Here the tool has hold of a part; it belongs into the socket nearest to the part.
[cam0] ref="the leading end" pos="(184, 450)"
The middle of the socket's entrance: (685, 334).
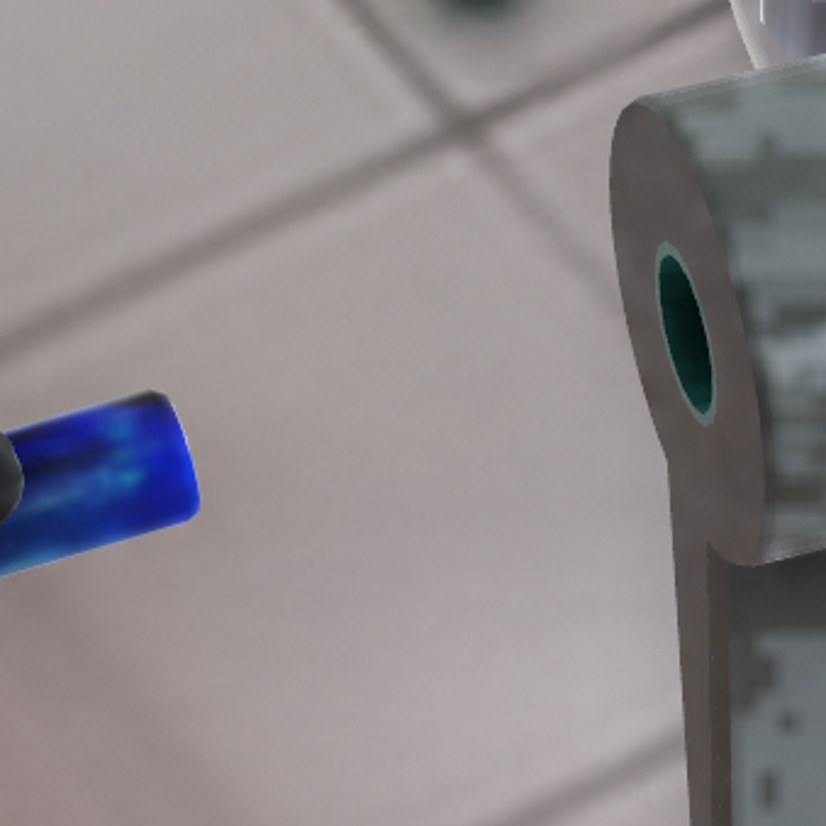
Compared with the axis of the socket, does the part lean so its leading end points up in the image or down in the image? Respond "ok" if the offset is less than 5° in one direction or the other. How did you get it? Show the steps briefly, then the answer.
Leading end at (184, 450)
10 mm back along its center line: (4, 503)
If it were straight, that would be at (4, 492)
The difference has a component of 10.9 px down in the image
At about 18.82 px/mm, that's 10.9 / 18.82 = 0.6 mm
Its back end leans asin(0.6 / 10) = 3° that way, so its leading end points up in the image
Answer: ok
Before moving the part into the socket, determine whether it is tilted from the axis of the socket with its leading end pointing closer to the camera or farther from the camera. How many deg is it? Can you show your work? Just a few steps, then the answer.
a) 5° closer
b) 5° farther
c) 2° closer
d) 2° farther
If it were straight, the part would be seen about 79° from end-on
It's seen about 84° from end-on
Its back end leans 84 - 79 = 5° farther from the camera, so its leading end points closer to the camera
Answer: a
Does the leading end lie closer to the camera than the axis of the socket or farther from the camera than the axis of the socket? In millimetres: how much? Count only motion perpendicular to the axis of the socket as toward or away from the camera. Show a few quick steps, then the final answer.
Leading end at (184, 450), socket at (685, 334)
Gap along the axis ≈ 30.5 mm
Pushed straight in, it lands at (723, 322)
Its miss has a component of 39.3 px closer to the camera
Scale that way ≈ 4.41 px/mm
Offset = 39.3 / 4.41 = 8.9 mm
Answer: Closer, 8.9 mm
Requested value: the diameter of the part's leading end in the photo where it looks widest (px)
140 px
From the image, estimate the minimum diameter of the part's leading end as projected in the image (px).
14 px
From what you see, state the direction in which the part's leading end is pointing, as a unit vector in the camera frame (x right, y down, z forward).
[0.94, -0.29, 0.16]
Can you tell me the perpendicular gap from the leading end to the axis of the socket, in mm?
8.9 mm
